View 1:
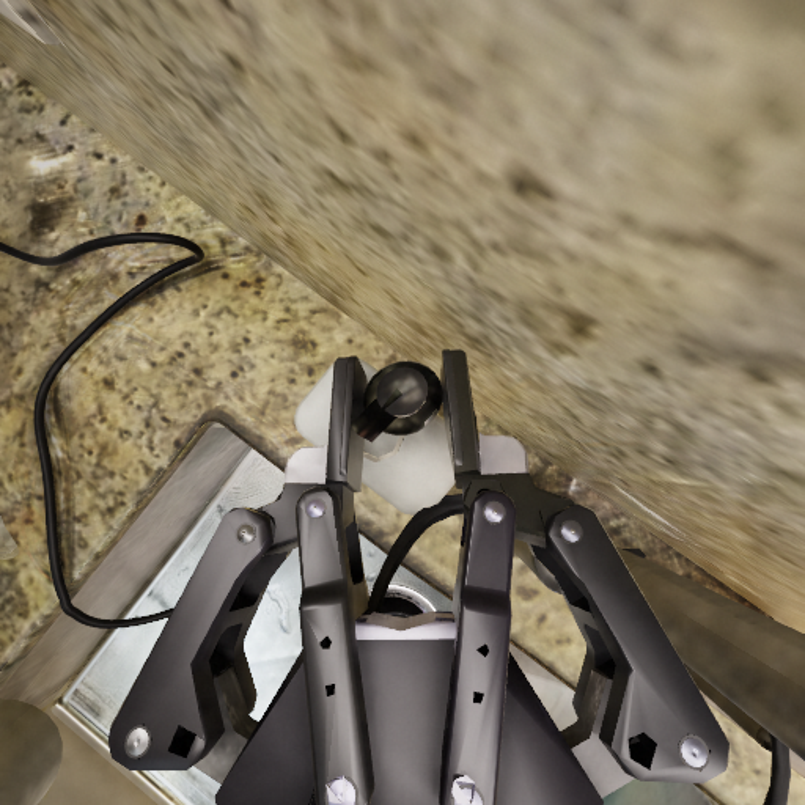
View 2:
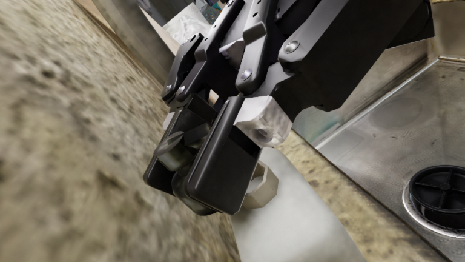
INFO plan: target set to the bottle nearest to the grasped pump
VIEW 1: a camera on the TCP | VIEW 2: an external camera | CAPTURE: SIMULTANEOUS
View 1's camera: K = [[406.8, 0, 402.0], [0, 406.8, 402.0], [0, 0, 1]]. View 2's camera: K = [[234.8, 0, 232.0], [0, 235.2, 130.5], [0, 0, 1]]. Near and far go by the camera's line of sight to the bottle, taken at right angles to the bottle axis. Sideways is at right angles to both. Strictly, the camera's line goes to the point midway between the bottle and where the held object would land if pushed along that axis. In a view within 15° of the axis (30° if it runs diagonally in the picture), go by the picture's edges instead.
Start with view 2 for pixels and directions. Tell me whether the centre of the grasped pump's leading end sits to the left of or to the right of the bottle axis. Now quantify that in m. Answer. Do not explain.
0.014 m left
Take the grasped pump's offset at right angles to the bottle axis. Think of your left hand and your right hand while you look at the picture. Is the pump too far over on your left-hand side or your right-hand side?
It's too far over on the left-hand side.
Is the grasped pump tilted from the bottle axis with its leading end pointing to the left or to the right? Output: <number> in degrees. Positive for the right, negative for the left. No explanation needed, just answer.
-1.2
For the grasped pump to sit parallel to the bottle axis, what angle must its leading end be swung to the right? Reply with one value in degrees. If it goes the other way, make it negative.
+1.2
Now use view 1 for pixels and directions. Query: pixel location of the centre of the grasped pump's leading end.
(403, 401)
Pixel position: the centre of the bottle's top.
(376, 433)
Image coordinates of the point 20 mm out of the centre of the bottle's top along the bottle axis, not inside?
(370, 431)
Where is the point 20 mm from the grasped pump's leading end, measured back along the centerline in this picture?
(402, 395)
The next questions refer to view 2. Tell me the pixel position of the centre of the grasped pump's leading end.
(216, 192)
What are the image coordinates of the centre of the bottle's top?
(248, 178)
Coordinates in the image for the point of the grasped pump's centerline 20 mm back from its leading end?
(185, 161)
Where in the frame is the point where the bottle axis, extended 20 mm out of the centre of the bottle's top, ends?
(219, 146)
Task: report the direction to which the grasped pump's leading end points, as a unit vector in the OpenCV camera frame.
[0.56, 0.71, 0.43]
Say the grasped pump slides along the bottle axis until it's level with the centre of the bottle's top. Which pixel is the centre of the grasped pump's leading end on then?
(220, 196)
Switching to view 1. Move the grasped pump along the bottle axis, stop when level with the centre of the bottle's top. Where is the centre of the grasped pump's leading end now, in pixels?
(404, 402)
